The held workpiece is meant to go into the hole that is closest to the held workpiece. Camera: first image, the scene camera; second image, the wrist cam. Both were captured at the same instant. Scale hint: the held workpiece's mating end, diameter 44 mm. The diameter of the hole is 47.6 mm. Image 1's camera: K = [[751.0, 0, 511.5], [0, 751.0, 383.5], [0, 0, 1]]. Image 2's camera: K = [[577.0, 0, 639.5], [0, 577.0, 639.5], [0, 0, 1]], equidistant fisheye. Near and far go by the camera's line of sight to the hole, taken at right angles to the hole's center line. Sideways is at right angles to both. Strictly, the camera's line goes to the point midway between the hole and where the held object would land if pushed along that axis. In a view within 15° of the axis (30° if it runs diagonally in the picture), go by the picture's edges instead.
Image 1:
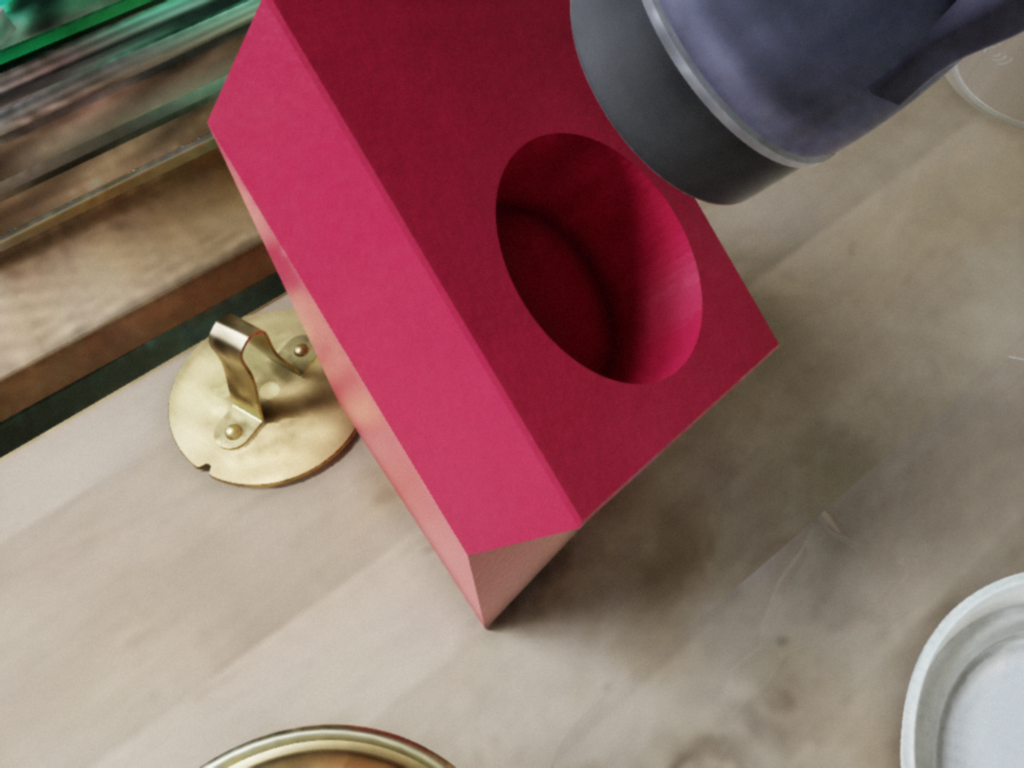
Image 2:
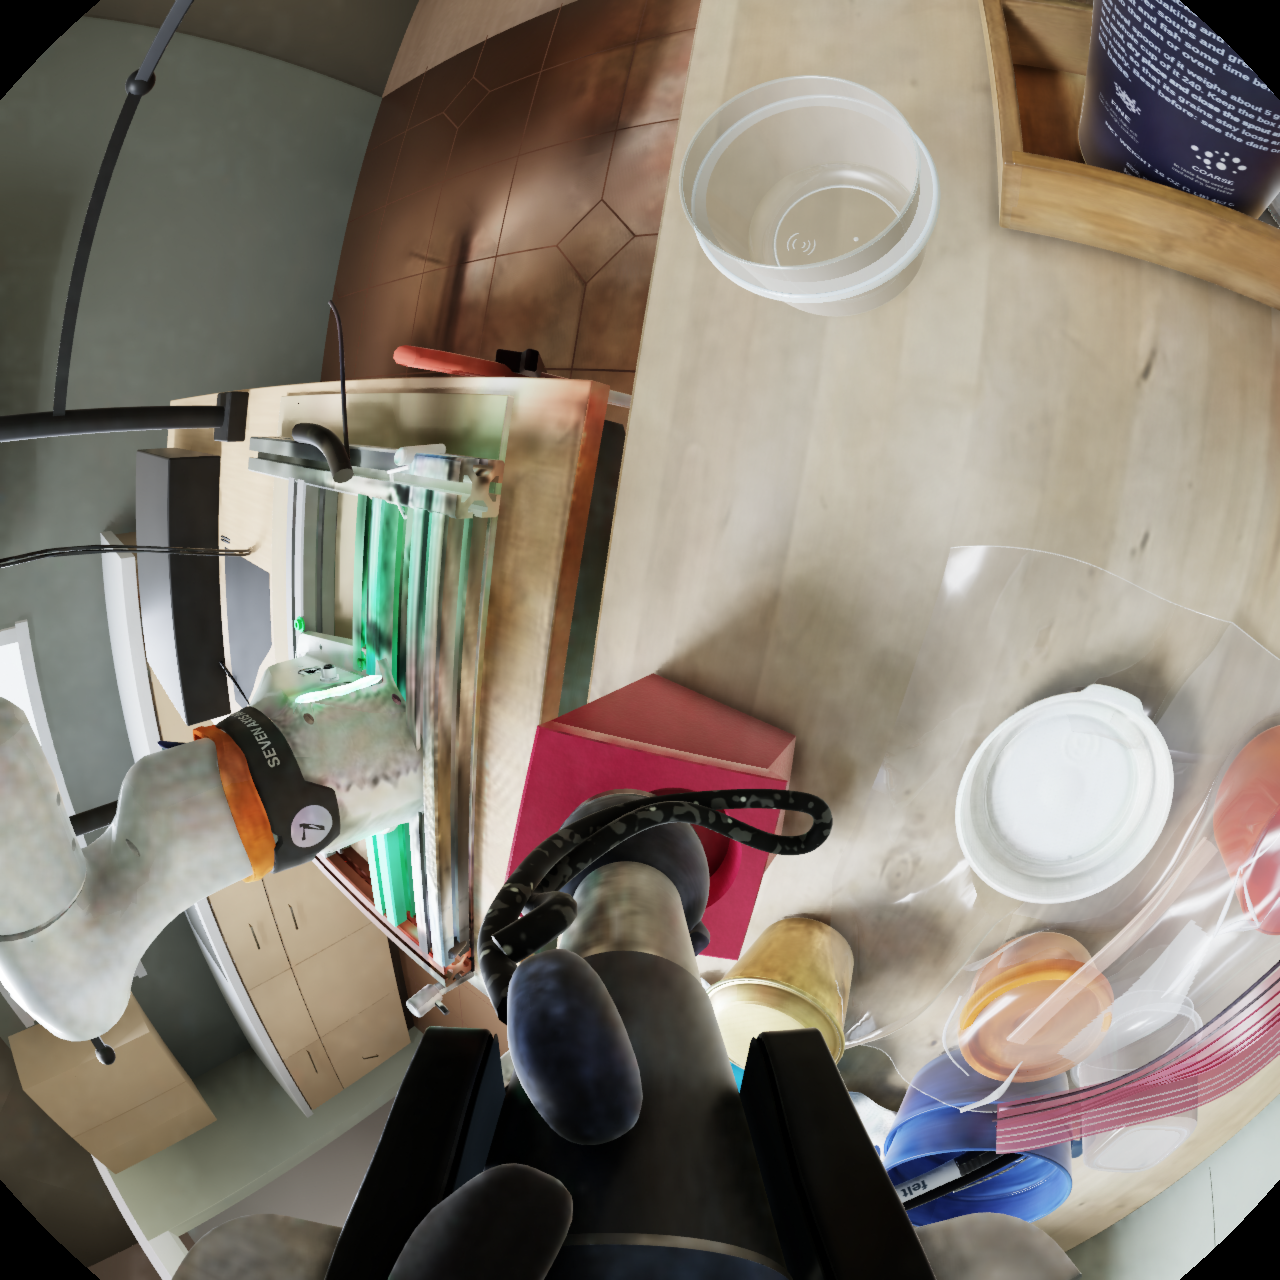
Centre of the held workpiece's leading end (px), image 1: (674, 80)
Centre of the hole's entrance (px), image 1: (609, 254)
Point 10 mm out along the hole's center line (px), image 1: (649, 228)
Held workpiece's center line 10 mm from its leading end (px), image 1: (727, 37)
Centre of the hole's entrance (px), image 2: (673, 854)
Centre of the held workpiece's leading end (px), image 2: (627, 856)
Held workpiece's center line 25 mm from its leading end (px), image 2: (627, 882)
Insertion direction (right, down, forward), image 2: [-0.01, 0.09, 1.00]
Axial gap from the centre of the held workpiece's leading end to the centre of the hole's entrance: 25.1 mm
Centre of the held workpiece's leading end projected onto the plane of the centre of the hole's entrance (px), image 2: (628, 835)
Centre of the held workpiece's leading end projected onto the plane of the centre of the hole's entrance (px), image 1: (571, 167)

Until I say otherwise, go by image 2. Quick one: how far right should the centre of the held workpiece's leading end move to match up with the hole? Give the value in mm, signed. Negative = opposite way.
+14.9

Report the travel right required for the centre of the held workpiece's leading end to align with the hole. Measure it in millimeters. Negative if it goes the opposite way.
+14.9

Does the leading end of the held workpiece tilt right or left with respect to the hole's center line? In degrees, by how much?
0.7° left

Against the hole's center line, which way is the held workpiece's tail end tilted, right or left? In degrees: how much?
0.7° right

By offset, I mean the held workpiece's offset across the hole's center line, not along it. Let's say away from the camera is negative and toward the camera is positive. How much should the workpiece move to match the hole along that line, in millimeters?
-8.4 mm

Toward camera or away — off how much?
8.4 mm toward the camera.

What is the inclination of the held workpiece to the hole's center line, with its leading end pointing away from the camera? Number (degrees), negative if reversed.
+0.4

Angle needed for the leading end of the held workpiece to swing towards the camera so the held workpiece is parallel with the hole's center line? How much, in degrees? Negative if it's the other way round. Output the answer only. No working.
+0.4

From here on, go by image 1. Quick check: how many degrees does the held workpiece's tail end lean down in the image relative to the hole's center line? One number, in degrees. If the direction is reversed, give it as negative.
+0.6
